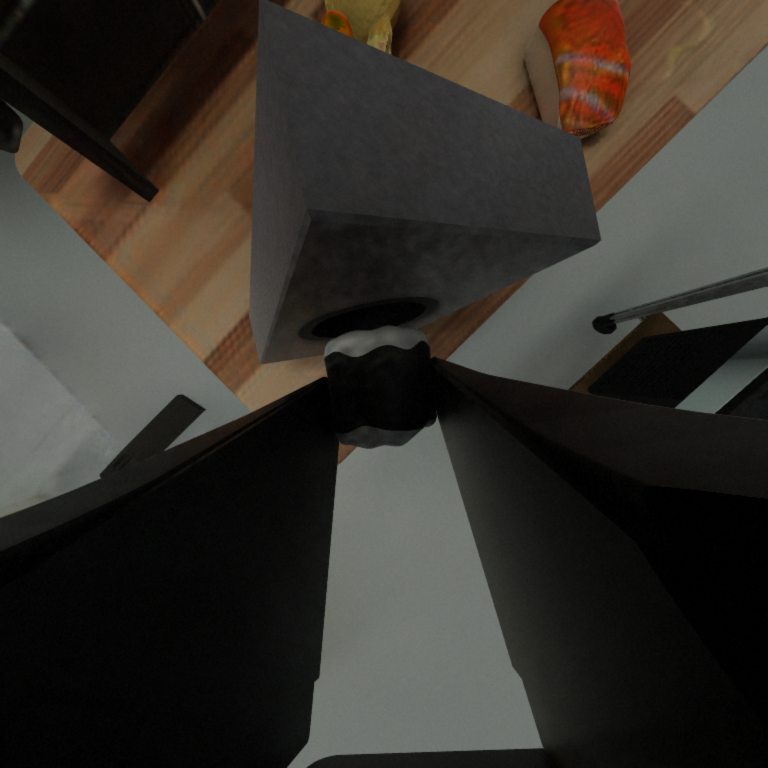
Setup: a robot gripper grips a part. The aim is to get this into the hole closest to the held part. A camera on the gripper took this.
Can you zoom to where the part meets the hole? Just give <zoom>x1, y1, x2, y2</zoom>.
<zoom>310, 290, 510, 490</zoom>
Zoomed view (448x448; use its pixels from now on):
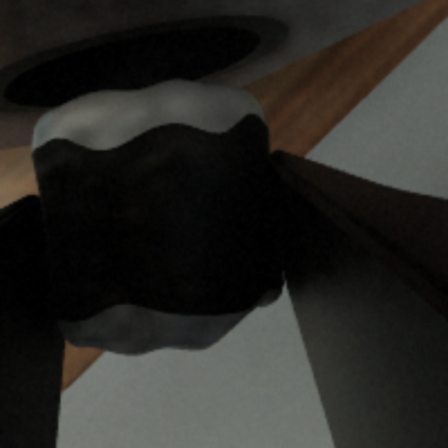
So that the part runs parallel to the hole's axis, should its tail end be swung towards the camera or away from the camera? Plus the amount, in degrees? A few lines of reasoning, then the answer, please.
If it were straight, the part would be seen about 81° from end-on
It's seen about 75° from end-on
Its tail end leans 81 - 75 = 6° towards the camera, so its leading end points away from the camera
So: away, 6 degrees
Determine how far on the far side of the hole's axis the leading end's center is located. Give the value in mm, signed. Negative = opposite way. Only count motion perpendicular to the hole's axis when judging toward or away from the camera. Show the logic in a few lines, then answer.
Leading end at [144, 106], hole at [132, 72]
Gap along the axis ≈ 5.3 mm
Pushed straight in, it lands at [136, 70]
Its miss has a component of 1.3 px towards the camera
Scale that way ≈ 1.51 px/mm
Offset = 1.3 / 1.51 = 0.9 mm
So: -0.9
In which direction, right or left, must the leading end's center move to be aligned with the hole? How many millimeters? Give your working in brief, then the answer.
Leading end at [144, 106], hole at [132, 72]
Gap along the axis ≈ 5.3 mm
Pushed straight in, it lands at [136, 70]
Its miss has a component of 4.1 px right
Scale that way ≈ 6.81 px/mm
Offset = 4.1 / 6.81 = 0.6 mm
So: left, 0.6 mm
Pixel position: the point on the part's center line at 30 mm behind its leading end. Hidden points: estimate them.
[168, 312]
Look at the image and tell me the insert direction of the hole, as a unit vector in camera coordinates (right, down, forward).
[-0.22, -0.98, -0.02]
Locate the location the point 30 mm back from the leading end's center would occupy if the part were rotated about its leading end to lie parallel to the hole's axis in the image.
[188, 306]
